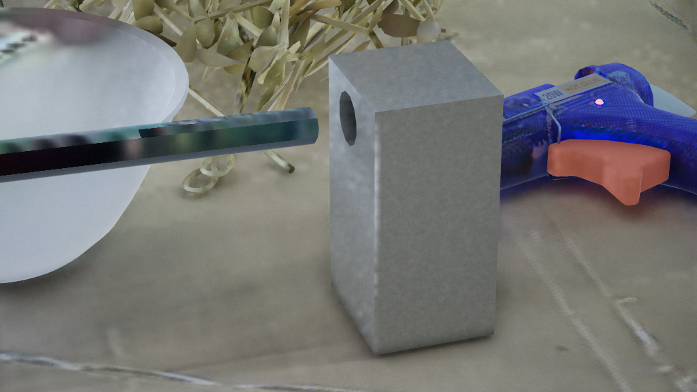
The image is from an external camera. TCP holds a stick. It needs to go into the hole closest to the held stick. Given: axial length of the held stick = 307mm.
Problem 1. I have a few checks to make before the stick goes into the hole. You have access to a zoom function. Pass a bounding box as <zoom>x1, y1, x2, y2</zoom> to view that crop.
<zoom>160, 0, 360, 200</zoom>
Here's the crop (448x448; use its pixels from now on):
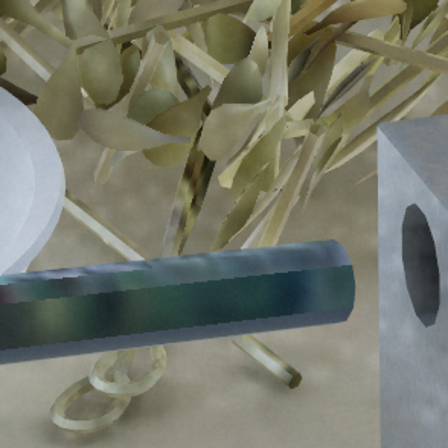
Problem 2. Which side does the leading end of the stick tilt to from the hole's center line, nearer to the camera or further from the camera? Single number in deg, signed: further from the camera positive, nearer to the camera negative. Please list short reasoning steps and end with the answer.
If it were straight, the stick would be seen about 75° from end-on
It's seen about 62° from end-on
Its tail end leans 75 - 62 = 13° nearer to the camera, so its leading end points further from the camera
=> 13
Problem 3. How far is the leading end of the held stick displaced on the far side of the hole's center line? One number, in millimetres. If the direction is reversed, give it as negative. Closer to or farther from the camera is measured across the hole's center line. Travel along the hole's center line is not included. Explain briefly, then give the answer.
Leading end at [335, 281], hole at [420, 265]
Gap along the axis ≈ 9.5 mm
Pushed straight in, it lands at [410, 271]
Its miss has a component of 11.1 px further from the camera
Scale that way ≈ 2.29 px/mm
Offset = 11.1 / 2.29 = 4.8 mm
=> 4.8
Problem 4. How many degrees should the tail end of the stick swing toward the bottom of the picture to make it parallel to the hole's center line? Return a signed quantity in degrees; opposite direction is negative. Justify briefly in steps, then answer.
Leading end at [335, 281]
30 mm back along its center line: [111, 307]
If it were straight, that would be at [94, 314]
The difference has a component of 5.1 px toward the top of the picture
At about 8.45 px/mm, that's 5.1 / 8.45 = 0.6 mm
Its tail end leans asin(0.6 / 30) = 1° that way, so its leading end points toward the bottom of the picture
=> 1
